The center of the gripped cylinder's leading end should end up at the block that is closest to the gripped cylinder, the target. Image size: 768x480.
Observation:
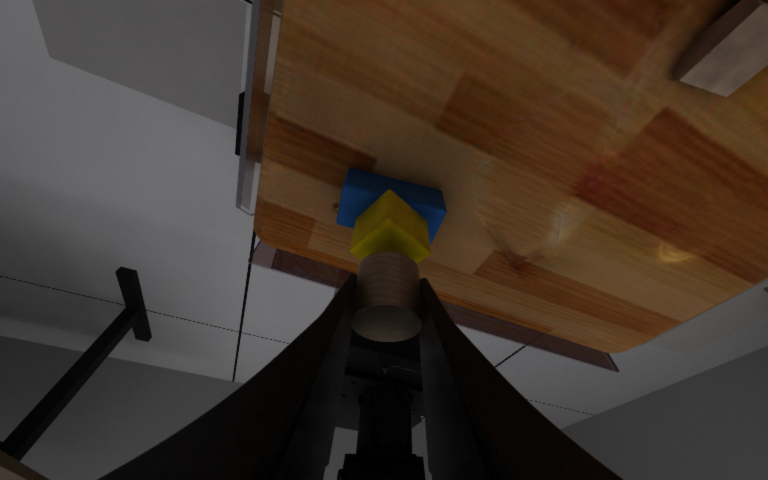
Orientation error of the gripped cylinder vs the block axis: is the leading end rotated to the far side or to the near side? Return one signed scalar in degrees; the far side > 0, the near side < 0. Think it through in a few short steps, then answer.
If it were straight, the gripped cylinder would be seen about 46° from end-on
It's seen about 50° from end-on
Its back end leans 50 - 46 = 4° to the far side, so its leading end points to the near side
Answer: -4

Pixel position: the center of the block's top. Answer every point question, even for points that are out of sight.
(390, 253)

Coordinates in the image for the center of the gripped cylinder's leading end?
(388, 272)

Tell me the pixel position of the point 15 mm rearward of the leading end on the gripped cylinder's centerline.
(387, 297)

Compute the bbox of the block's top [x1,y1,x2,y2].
[348, 218, 432, 282]

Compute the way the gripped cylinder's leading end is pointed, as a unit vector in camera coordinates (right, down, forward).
[0.05, -0.69, 0.72]

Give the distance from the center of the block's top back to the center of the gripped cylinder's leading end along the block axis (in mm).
14.0

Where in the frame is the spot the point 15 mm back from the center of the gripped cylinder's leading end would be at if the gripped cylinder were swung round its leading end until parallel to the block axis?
(387, 296)

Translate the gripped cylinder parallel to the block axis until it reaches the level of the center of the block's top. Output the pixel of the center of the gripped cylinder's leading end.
(389, 253)
